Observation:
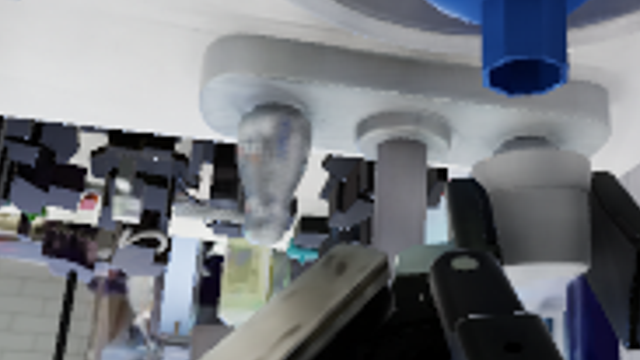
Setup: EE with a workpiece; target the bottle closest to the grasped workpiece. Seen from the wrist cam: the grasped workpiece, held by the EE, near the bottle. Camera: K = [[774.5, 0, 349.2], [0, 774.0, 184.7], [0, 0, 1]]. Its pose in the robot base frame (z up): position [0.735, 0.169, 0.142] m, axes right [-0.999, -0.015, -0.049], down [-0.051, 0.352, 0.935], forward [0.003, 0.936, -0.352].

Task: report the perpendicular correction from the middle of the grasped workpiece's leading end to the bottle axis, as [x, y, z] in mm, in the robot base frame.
[0.2, -0.2, 0.0]
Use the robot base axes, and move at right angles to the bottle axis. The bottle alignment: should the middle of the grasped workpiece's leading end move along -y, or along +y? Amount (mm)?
0.2 mm -y
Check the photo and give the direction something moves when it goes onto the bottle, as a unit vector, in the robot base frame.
[0.00, 0.00, -1.00]
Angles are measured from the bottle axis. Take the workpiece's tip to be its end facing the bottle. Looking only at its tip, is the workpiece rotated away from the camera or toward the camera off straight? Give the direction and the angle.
Toward the camera, 5°
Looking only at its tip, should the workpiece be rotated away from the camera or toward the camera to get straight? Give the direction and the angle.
Away from the camera, 5°
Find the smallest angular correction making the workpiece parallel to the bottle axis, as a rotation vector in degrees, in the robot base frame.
[5, 4, 0]
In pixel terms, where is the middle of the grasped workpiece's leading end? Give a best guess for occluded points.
(529, 166)
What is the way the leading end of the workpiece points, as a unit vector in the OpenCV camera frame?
[-0.02, -0.96, 0.27]
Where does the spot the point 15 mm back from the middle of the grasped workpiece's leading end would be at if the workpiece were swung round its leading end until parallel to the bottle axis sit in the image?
(531, 233)
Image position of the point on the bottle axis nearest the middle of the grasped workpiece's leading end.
(528, 166)
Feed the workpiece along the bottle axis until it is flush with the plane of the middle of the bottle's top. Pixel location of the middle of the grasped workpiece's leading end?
(526, 77)
